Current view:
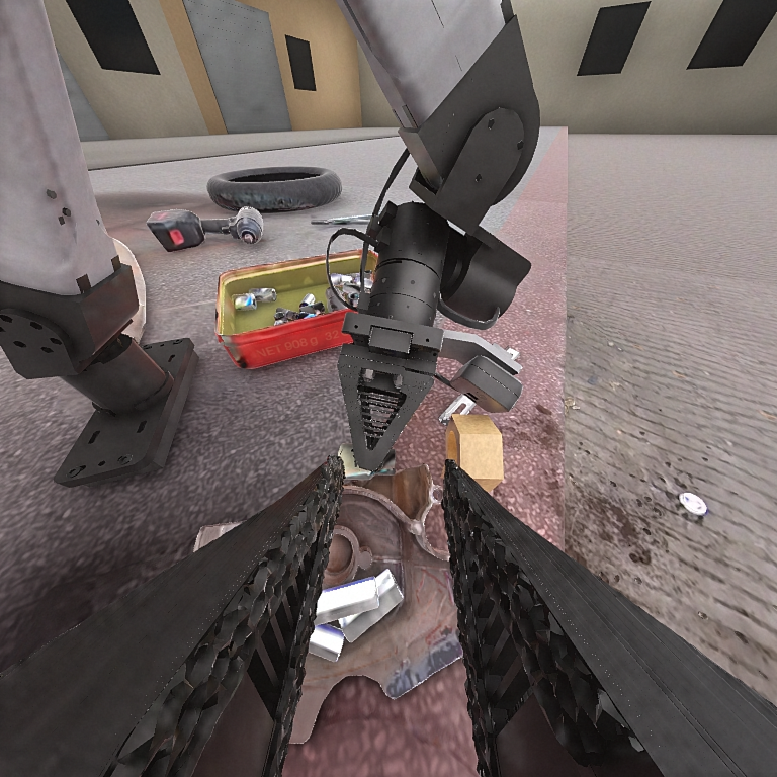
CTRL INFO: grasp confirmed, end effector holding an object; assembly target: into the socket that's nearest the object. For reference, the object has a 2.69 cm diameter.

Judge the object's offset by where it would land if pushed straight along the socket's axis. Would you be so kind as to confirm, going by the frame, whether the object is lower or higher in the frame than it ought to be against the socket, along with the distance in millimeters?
Lower, 9 mm
